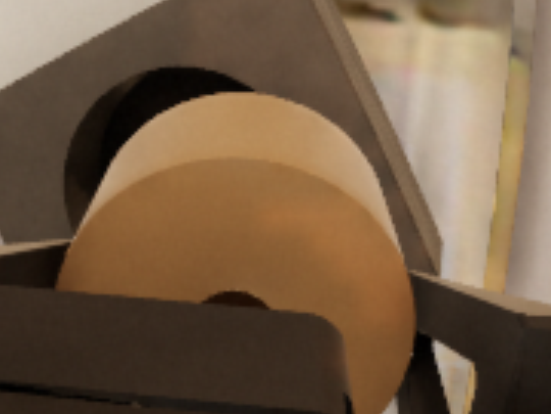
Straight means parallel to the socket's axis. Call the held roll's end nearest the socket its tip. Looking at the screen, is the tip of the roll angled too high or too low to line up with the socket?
Too high
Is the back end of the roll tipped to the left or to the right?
right
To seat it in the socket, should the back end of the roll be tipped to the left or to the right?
left
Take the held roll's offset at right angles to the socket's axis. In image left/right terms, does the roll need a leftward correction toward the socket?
Yes
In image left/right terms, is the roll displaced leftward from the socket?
No
